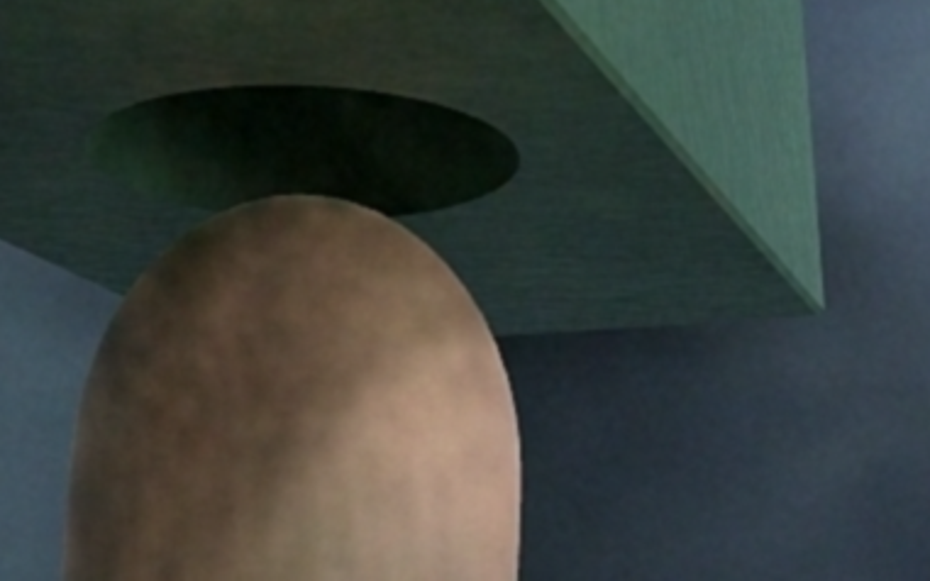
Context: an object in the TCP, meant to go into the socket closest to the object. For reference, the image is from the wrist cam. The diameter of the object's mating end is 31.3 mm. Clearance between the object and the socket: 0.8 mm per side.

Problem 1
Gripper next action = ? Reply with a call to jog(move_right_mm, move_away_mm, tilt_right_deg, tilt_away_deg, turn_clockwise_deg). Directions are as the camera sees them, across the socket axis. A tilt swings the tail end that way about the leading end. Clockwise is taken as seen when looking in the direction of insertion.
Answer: jog(-0.7, 3.4, 1, -4, 0)
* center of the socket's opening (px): (301, 159)
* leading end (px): (310, 199)
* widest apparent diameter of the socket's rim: 436 px
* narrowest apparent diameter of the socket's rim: 135 px
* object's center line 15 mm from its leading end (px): (298, 407)
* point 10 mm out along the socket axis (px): (297, 289)
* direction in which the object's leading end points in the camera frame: [0.06, -0.94, 0.33]
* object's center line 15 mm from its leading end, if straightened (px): (303, 405)
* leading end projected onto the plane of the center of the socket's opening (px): (312, 146)
